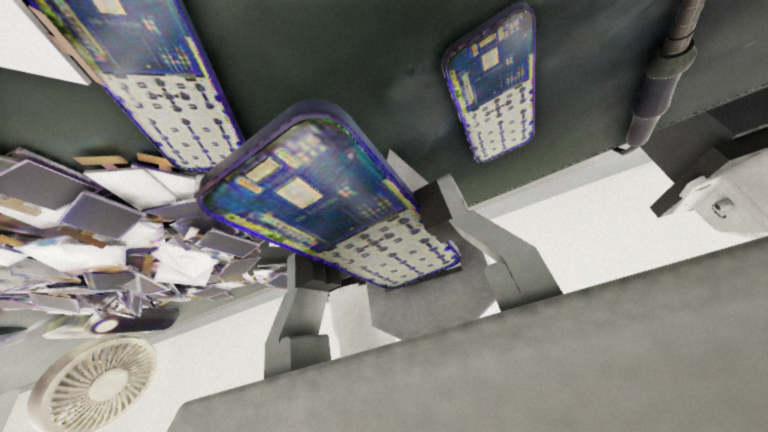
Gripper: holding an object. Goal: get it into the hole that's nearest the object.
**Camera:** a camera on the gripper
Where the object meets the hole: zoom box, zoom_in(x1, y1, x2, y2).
zoom_in(200, 80, 530, 410)
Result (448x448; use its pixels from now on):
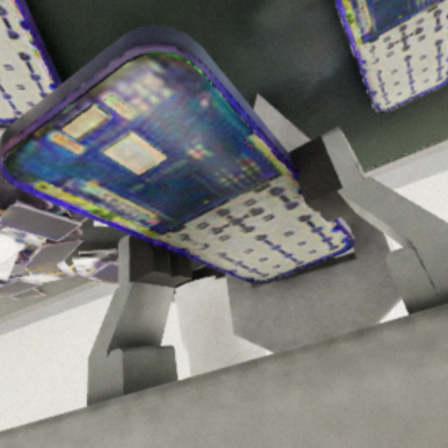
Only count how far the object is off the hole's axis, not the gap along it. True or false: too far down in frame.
False
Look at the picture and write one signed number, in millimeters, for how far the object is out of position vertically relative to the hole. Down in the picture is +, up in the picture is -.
-2.7 mm
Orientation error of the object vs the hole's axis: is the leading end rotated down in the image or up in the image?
Down
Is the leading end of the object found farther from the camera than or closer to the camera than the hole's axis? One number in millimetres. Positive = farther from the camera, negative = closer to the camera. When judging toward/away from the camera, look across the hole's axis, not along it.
-2.8
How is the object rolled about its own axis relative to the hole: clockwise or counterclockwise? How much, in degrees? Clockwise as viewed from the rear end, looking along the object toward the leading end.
Counterclockwise, 5°
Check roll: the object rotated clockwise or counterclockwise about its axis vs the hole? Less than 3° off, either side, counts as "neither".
Counterclockwise
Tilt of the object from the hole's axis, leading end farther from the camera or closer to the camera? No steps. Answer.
Closer
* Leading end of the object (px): (304, 260)
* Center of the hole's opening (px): (298, 263)
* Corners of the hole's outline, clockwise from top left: (248, 268), (349, 236), (356, 258), (252, 288)
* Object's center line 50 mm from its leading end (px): (246, 219)
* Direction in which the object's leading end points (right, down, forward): [0.50, 0.43, 0.75]
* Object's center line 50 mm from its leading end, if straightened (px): (250, 234)
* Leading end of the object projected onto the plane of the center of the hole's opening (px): (306, 260)
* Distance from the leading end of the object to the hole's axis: 3.9 mm
